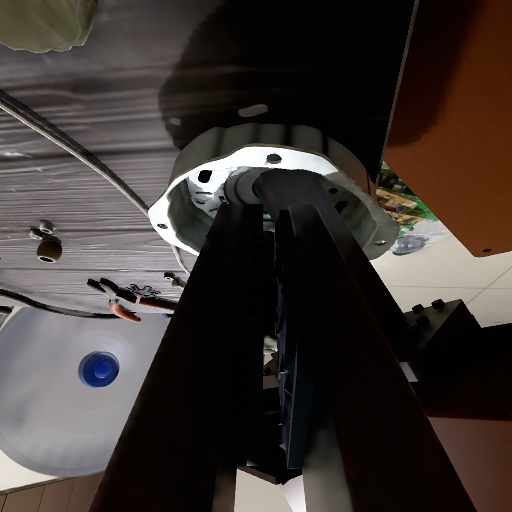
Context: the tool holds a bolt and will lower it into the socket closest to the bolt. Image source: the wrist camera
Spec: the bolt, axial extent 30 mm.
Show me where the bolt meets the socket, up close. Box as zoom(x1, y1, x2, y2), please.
zoom(140, 90, 440, 390)
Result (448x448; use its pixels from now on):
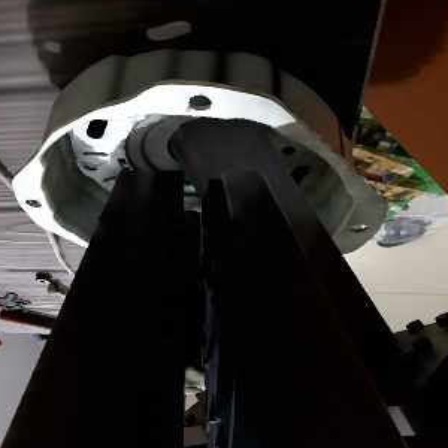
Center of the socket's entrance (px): (200, 103)
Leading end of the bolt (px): (188, 214)
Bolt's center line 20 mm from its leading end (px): (188, 323)
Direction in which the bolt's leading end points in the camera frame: [0.02, -0.87, 0.49]
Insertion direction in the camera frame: [0.09, -0.90, 0.42]
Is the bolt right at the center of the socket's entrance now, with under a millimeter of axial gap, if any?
No
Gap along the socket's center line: 26.5 mm
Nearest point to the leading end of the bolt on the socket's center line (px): (189, 219)
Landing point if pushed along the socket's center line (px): (199, 96)
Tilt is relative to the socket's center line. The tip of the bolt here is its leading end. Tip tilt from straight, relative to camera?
4° away from the camera.
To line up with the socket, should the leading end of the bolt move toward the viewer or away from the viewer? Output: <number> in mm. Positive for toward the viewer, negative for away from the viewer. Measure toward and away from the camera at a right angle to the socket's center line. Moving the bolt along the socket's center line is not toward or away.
-1.9
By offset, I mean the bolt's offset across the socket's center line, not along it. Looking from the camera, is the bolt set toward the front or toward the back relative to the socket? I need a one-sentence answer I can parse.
It is set toward the front.
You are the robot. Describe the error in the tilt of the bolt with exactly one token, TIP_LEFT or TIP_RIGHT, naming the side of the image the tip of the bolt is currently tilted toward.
TIP_LEFT
